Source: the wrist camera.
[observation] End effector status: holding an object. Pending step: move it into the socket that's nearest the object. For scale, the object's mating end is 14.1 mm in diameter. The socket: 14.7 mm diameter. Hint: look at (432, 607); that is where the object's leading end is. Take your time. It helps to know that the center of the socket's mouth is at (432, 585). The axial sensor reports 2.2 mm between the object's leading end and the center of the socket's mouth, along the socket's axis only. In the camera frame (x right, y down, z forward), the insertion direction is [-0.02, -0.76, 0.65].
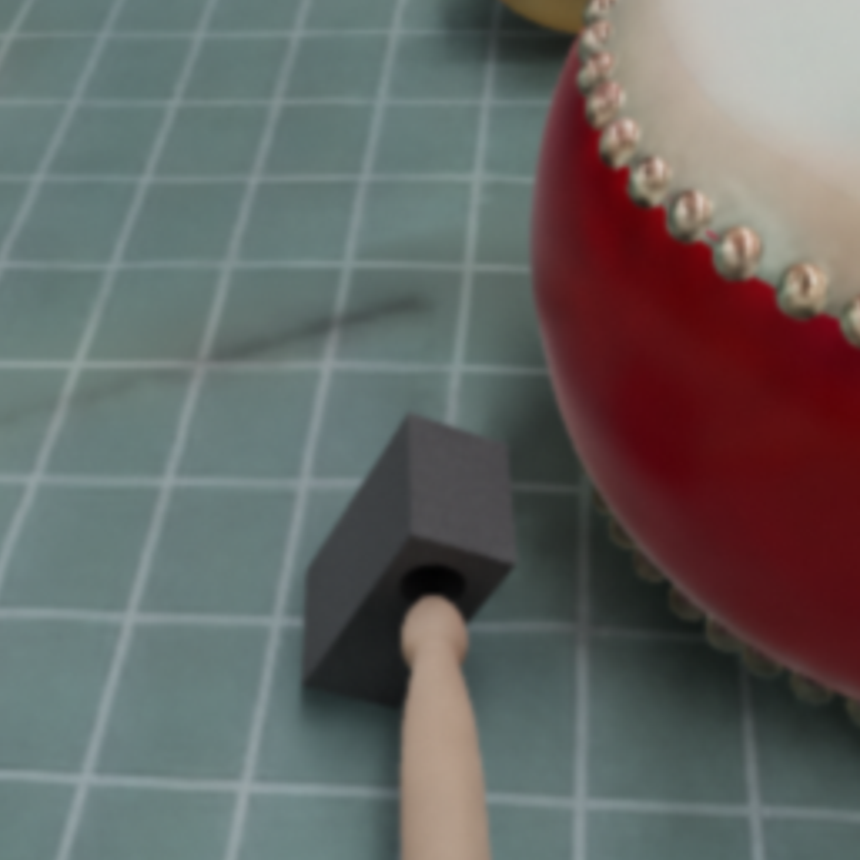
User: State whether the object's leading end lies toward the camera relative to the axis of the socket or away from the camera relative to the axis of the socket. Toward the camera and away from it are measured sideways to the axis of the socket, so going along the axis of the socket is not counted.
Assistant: away
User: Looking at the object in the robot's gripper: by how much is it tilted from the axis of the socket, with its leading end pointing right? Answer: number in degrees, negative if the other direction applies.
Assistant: -1
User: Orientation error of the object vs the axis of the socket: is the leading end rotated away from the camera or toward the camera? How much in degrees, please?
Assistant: 16° away
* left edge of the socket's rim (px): (398, 587)
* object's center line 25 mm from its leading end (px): (436, 680)
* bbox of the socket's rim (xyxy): [398, 564, 465, 606]
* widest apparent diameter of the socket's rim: 67 px
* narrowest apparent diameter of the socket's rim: 42 px
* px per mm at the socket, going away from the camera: 2.8
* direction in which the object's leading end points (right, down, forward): [-0.03, -0.55, 0.83]
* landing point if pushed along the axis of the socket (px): (432, 599)
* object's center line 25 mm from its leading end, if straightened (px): (435, 702)
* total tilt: 16°
